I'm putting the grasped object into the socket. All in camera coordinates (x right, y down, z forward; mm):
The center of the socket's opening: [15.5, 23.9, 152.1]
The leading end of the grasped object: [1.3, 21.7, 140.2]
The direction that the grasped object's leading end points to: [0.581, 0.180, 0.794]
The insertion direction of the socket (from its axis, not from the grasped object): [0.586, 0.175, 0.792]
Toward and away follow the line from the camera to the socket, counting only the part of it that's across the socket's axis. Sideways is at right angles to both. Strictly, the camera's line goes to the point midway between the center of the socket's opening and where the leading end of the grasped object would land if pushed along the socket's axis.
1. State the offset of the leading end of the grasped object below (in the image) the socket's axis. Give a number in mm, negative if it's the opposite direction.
1

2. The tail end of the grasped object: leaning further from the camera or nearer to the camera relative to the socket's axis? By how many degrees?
0°

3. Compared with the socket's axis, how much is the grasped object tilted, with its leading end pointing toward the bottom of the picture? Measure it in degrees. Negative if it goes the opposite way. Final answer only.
0

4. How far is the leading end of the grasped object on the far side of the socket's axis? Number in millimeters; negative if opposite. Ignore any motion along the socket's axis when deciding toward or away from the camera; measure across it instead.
4
